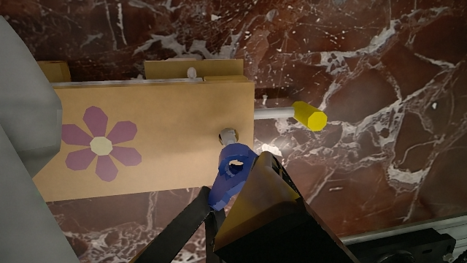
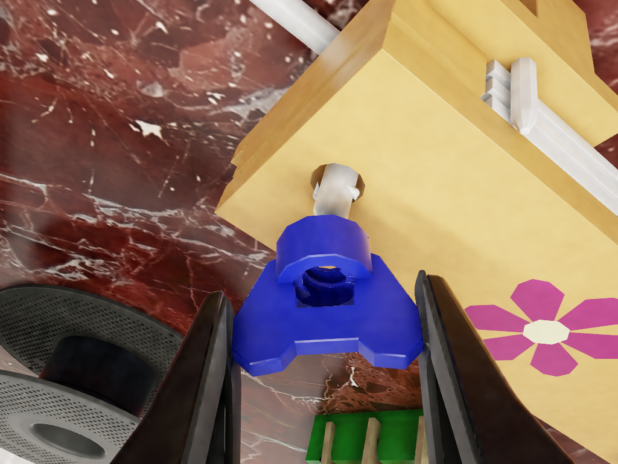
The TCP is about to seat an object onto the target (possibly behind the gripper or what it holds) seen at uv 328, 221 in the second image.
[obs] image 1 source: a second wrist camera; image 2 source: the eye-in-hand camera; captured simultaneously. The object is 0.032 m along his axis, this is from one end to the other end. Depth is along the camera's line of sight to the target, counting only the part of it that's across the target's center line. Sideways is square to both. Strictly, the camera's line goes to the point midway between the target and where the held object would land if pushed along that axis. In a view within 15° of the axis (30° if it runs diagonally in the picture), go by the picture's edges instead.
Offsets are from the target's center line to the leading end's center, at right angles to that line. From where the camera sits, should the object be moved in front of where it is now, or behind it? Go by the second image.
behind
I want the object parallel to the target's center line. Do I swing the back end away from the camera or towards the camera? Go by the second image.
away
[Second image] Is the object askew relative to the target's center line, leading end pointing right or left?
left
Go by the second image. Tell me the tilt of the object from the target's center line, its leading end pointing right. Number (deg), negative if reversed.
-13
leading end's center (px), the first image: (236, 157)
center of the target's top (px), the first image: (230, 143)
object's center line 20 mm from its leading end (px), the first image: (237, 179)
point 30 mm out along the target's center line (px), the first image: (239, 164)
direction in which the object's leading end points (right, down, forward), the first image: [-0.01, -0.51, 0.86]
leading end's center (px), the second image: (323, 246)
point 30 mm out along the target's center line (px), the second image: (300, 321)
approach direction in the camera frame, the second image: [0.22, -0.74, 0.64]
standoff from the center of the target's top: 12 mm
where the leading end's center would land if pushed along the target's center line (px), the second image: (333, 209)
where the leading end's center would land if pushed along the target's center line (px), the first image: (233, 149)
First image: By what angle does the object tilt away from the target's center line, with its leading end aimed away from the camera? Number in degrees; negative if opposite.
-7
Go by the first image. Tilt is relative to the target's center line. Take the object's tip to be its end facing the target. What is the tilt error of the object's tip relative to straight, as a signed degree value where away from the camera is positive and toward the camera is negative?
-7°
